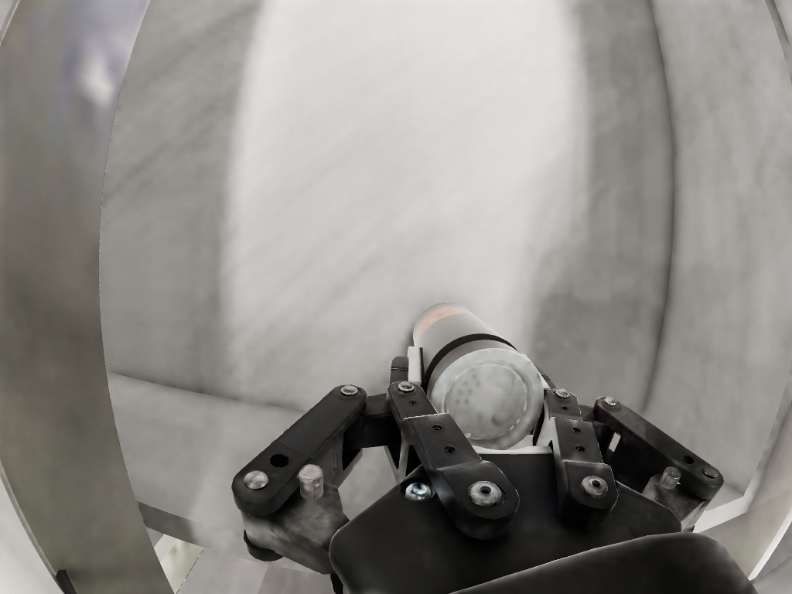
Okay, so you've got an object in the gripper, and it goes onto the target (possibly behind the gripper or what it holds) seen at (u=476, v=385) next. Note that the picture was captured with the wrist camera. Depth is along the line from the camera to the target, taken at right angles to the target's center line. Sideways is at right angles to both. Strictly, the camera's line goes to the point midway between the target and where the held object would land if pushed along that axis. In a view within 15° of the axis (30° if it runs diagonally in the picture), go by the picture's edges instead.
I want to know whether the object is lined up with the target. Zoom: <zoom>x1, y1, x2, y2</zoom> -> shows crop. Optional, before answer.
<zoom>380, 260, 560, 440</zoom>
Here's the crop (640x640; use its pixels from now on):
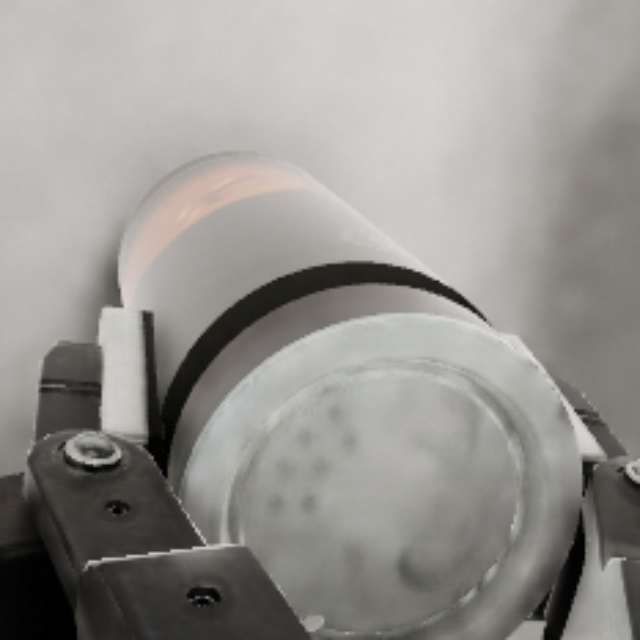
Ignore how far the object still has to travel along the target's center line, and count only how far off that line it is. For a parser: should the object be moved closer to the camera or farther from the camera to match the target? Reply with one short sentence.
It should be moved closer to the camera.
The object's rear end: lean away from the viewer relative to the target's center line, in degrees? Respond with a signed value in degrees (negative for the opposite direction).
-1
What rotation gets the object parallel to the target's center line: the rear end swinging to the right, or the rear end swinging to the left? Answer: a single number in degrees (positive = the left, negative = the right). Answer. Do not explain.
0
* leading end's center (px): (360, 469)
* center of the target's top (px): (344, 445)
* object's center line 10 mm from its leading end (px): (381, 508)
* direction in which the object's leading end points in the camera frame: [0.02, -0.12, 0.99]
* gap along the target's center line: 2.9 mm
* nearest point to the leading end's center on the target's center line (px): (350, 455)
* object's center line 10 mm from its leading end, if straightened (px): (382, 508)
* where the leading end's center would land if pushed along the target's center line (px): (354, 459)
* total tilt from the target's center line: 1°
